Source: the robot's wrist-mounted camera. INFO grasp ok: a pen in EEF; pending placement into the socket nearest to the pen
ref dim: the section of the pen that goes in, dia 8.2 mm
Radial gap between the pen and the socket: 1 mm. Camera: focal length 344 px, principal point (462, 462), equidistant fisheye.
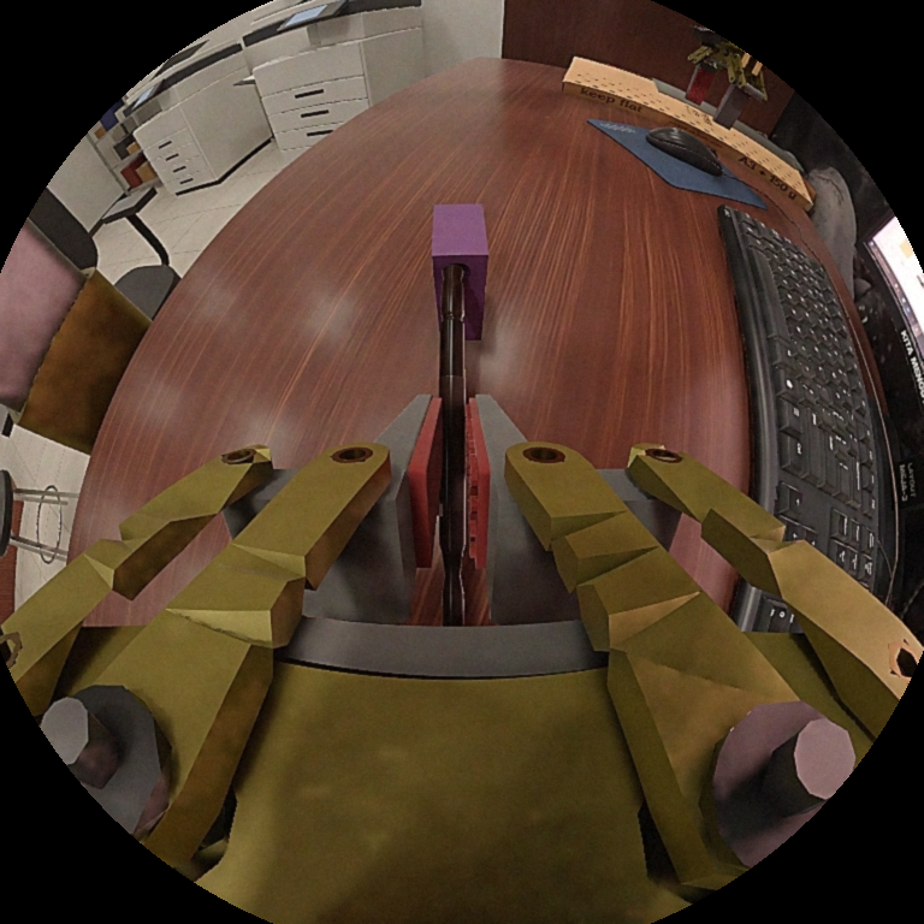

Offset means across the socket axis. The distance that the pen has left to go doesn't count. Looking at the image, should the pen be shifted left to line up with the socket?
No
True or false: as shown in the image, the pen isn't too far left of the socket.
False
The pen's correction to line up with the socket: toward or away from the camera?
Away
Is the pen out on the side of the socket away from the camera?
No
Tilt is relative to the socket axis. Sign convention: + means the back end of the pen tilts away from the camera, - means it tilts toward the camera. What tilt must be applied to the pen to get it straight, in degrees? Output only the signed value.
-13
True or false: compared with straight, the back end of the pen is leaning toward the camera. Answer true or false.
false
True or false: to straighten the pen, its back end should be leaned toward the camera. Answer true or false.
true
